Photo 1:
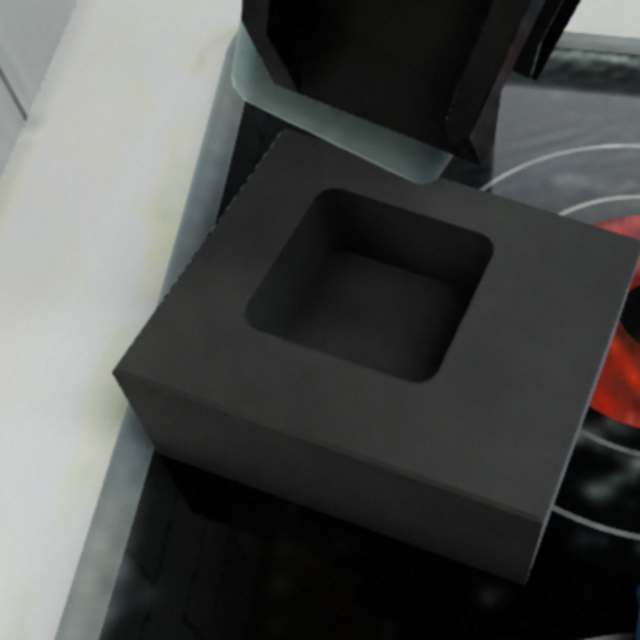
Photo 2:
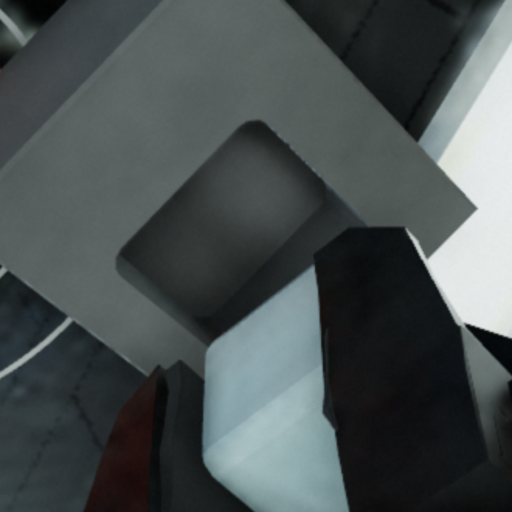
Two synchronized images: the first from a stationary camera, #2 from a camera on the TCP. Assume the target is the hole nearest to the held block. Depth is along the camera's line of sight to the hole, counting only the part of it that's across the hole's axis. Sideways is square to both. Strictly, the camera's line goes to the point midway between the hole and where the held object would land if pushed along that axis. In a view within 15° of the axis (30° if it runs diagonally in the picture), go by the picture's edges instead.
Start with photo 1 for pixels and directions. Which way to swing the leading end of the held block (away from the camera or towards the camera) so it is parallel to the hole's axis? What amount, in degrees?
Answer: away, 12°
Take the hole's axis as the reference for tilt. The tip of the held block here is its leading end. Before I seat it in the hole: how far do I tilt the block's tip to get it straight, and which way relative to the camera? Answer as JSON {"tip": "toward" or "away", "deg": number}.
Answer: {"tip": "away", "deg": 12}
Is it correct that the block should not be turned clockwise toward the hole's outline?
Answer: No
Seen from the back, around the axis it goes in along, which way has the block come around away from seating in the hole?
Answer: Counterclockwise
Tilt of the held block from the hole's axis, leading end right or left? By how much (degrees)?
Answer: left, 18°
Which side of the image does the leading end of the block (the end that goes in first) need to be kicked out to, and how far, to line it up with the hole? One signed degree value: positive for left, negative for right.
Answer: -18°
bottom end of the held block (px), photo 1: (364, 108)
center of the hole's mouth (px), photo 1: (373, 279)
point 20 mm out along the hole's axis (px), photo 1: (365, 179)
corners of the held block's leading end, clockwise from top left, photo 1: (222, 98), (310, 31), (482, 116), (428, 197)
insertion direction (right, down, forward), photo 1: [-0.07, 0.48, 0.87]
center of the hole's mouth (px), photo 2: (245, 246)
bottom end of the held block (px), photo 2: (334, 350)
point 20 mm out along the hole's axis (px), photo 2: (300, 311)
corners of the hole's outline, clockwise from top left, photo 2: (254, 110), (375, 230), (238, 371), (105, 264)
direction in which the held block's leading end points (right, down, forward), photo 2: [-0.01, -0.50, 0.87]
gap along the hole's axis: 0.0315 m
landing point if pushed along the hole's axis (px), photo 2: (243, 243)
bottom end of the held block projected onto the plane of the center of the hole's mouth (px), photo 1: (377, 281)
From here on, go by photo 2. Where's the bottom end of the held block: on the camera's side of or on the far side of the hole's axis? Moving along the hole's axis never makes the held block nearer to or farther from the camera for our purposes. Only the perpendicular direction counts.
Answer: camera's side
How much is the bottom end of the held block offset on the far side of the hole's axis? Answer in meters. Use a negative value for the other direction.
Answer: -0.0007
